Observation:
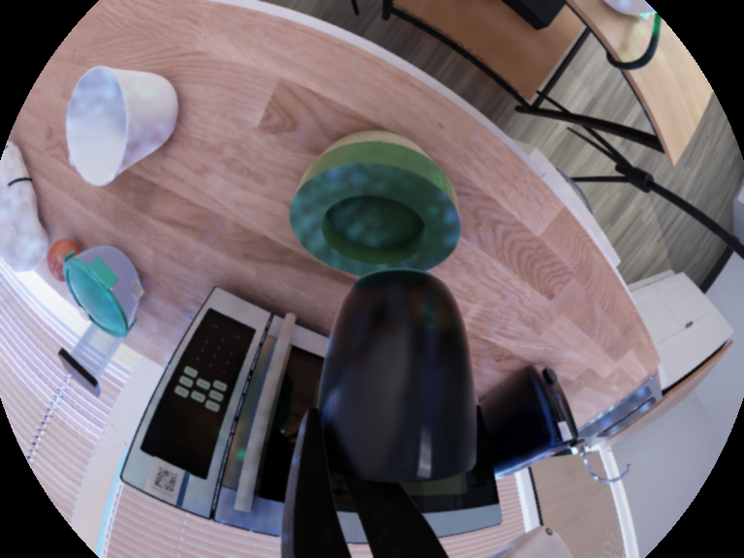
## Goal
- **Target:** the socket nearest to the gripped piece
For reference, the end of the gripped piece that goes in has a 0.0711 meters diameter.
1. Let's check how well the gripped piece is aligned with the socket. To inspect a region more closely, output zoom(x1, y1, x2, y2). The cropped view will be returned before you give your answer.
zoom(220, 100, 650, 530)
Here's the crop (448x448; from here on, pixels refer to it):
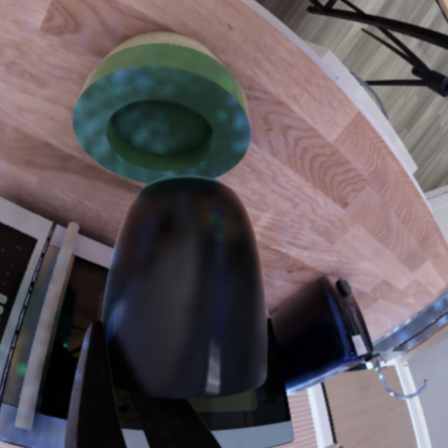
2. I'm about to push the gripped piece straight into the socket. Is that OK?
Not yet. Swing the gripped piece's tail end 3 deg left and 3 deg closer to the camera, pivoting on its leading end. Shift the gripped piece 20.7 mm left and 3.5 mm closer to the camera. Then push it straight in.
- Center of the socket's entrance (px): (159, 140)
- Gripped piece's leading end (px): (187, 198)
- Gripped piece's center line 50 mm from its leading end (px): (185, 284)
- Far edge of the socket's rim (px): (159, 170)
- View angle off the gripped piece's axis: 65 deg
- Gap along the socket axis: 38.7 mm
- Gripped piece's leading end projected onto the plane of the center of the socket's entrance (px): (190, 147)
